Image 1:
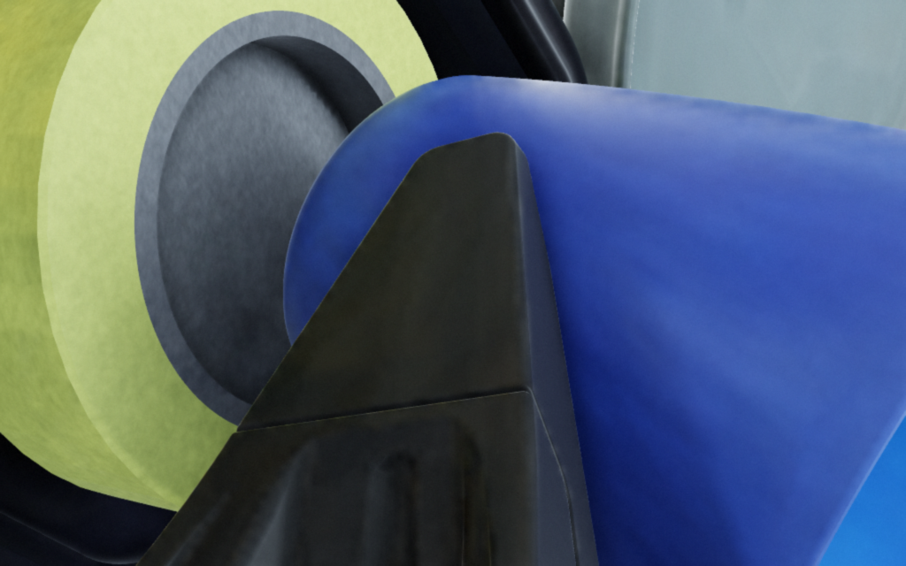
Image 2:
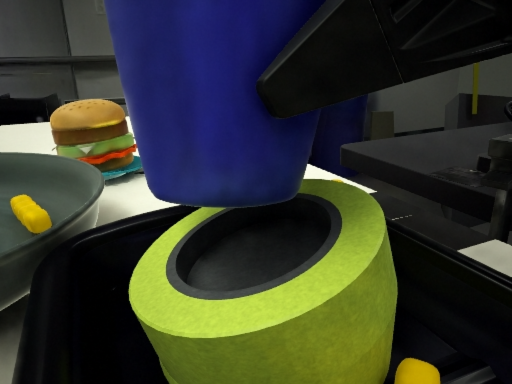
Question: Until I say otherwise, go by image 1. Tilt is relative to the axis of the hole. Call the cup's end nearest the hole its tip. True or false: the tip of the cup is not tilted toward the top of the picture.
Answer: False
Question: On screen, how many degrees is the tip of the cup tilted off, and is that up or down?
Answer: 21°, up
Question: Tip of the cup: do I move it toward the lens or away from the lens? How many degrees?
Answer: Toward the lens, 8°
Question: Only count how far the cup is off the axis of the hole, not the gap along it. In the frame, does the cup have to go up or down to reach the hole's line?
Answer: It has to go up in the frame.
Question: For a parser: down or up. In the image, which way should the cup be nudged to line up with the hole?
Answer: up
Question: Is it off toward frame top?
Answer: No
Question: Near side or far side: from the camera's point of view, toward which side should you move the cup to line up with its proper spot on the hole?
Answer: Near side
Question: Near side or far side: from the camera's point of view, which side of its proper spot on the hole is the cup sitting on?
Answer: Far side
